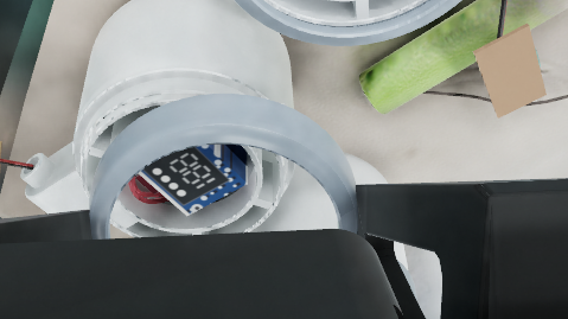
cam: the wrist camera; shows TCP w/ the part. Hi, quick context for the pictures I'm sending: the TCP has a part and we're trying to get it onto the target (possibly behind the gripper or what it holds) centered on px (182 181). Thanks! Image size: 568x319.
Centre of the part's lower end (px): [222, 209]
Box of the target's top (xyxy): [80, 100, 284, 248]
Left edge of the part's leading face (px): [91, 204]
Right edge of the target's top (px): [285, 185]
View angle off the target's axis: 44 deg
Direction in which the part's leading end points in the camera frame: [0.04, -0.59, 0.81]
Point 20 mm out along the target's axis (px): [178, 241]
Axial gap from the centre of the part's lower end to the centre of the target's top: 17.8 mm
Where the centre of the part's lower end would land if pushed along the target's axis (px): [223, 156]
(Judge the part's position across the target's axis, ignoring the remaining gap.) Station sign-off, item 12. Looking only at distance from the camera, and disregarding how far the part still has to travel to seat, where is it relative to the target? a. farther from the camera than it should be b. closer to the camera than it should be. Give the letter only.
b
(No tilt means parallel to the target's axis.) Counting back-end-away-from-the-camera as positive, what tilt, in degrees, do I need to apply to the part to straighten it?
9 degrees
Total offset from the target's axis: 13.3 mm
